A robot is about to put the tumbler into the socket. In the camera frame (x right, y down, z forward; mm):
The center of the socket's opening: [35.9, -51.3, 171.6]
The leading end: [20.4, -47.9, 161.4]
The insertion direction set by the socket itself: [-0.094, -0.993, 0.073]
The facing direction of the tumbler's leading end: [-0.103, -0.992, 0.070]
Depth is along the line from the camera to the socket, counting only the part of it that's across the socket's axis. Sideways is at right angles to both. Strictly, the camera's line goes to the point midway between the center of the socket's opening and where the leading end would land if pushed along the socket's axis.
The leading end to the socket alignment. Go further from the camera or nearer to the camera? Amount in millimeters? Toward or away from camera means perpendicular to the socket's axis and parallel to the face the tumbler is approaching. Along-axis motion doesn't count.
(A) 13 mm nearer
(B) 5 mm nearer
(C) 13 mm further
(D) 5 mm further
C
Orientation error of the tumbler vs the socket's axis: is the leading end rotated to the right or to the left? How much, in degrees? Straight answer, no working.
0 degrees
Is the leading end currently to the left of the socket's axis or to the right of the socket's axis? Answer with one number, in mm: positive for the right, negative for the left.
-14
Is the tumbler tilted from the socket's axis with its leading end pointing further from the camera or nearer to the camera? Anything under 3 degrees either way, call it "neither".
neither
